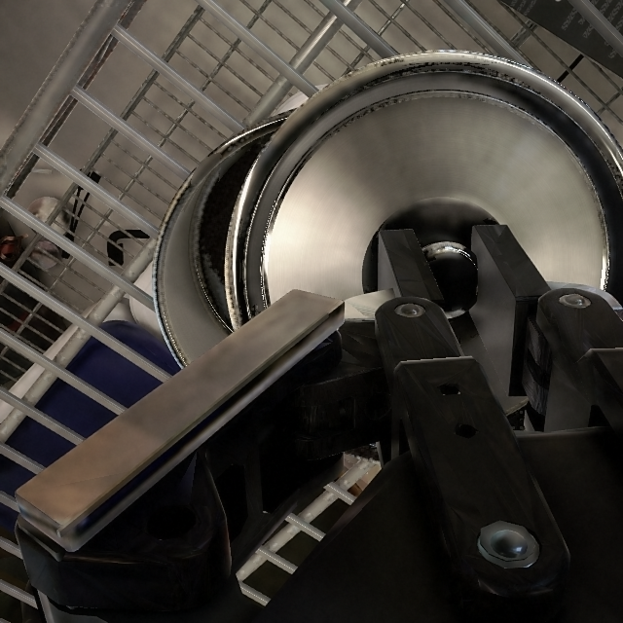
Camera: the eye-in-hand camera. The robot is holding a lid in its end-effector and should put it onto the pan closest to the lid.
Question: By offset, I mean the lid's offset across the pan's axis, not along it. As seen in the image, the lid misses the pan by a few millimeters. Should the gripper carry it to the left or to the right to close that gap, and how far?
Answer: To the left, 23 mm
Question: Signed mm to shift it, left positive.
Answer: 23 mm
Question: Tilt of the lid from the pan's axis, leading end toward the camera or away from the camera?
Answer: Away
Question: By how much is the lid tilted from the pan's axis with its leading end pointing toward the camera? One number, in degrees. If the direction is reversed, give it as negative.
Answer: -14.5
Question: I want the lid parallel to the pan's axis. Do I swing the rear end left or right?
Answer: Left
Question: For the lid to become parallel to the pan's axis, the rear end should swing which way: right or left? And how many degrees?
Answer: 5.4 degrees left
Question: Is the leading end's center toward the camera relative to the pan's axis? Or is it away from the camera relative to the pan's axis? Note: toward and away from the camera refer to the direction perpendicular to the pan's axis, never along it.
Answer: Toward
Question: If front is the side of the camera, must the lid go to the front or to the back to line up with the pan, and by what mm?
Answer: To the back, 9 mm.
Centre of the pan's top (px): (343, 299)
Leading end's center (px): (435, 271)
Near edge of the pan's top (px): (303, 110)
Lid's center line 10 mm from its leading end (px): (444, 279)
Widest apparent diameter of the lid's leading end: 366 px
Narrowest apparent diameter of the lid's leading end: 348 px
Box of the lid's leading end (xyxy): [254, 82, 612, 439]
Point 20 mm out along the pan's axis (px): (345, 339)
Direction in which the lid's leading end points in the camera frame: [-0.04, -0.24, 0.97]
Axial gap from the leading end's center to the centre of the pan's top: 11 mm
